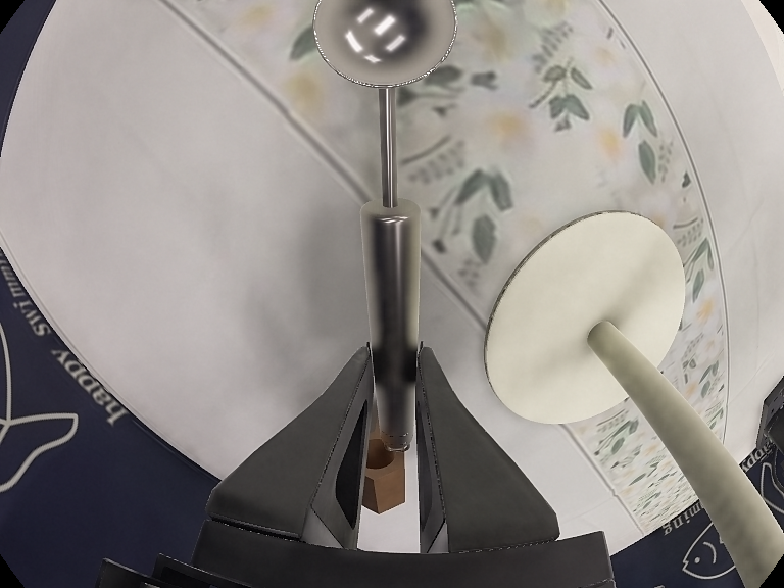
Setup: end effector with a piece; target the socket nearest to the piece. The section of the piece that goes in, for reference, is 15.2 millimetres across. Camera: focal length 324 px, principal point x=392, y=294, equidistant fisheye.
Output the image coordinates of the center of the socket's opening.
x=375, y=453
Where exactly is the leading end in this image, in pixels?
x=397, y=451
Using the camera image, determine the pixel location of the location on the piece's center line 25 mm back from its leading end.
x=396, y=426
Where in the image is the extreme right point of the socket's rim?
x=395, y=452
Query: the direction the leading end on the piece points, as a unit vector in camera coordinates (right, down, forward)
[0.03, 0.82, 0.57]
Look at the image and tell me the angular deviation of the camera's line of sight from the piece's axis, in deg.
27.4
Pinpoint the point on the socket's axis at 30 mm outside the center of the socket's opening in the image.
x=371, y=412
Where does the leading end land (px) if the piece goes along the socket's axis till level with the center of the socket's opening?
x=397, y=451
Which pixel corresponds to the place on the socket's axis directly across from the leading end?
x=375, y=453
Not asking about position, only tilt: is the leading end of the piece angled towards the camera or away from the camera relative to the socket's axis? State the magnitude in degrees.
10.5° away
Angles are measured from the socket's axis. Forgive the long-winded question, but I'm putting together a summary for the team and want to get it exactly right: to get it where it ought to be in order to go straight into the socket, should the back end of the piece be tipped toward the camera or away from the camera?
Away
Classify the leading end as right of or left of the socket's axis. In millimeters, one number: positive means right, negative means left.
10.8
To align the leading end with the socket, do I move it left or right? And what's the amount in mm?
10.8 mm left
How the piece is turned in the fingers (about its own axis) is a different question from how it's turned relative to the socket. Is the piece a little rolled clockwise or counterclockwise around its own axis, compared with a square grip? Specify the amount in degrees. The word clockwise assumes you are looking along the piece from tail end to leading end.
0.1° clockwise
